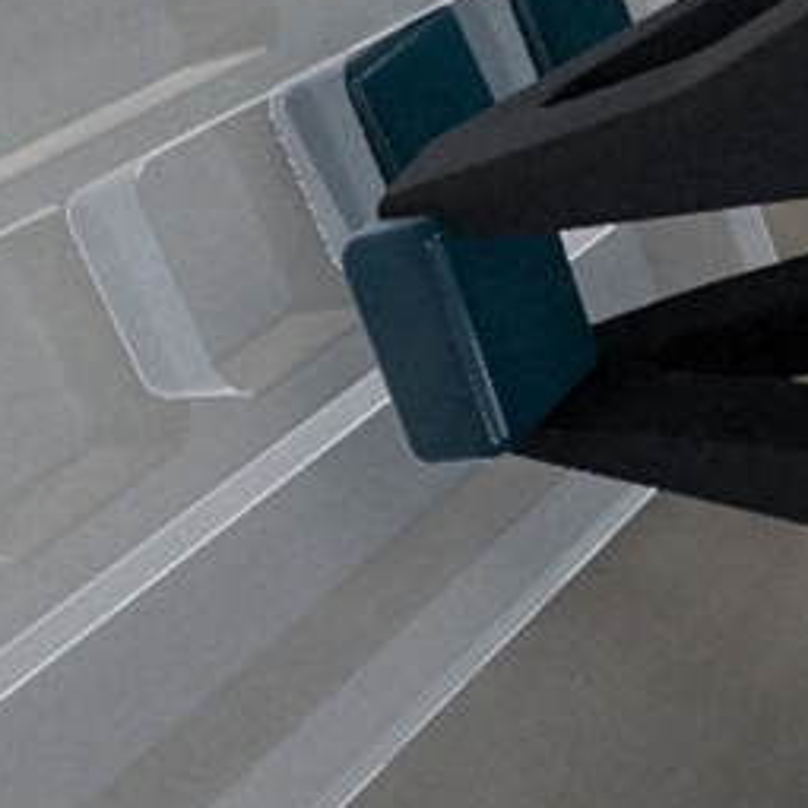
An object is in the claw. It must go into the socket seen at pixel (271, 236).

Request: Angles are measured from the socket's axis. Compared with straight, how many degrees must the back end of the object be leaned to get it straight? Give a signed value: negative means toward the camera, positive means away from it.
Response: -8°
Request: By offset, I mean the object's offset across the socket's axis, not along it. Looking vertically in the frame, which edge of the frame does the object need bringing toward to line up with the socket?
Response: The top edge
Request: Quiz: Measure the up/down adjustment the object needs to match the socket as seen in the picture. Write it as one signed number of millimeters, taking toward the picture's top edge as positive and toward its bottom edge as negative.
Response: +10 mm
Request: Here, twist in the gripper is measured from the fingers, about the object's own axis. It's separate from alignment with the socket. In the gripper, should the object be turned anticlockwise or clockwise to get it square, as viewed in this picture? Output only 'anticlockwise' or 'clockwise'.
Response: anticlockwise
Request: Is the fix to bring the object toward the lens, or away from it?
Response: Toward the lens, 5 mm.
